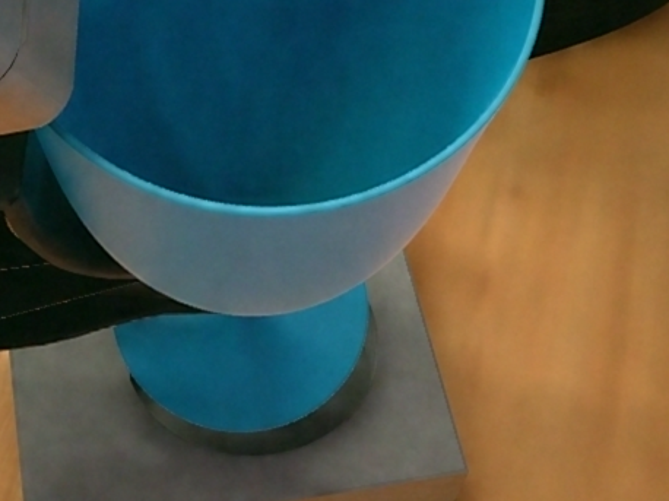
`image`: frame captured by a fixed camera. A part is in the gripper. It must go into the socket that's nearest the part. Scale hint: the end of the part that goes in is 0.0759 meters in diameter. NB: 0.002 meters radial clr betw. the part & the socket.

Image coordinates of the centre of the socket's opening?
(251, 338)

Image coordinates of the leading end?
(240, 307)

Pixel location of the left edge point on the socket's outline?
(123, 335)

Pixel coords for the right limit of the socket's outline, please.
(378, 340)

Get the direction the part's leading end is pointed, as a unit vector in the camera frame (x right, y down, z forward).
[-0.03, 0.21, 0.98]

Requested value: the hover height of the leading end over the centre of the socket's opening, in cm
1.91

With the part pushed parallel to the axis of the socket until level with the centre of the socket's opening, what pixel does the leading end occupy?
(240, 339)

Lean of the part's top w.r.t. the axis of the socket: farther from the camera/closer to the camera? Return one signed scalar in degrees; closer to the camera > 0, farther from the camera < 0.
13

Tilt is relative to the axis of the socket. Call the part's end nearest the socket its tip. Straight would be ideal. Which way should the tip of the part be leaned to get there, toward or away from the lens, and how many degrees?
Toward the lens, 13°

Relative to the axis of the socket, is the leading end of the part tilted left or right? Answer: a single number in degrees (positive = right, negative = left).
-1

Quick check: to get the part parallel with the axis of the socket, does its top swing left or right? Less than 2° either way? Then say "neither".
neither
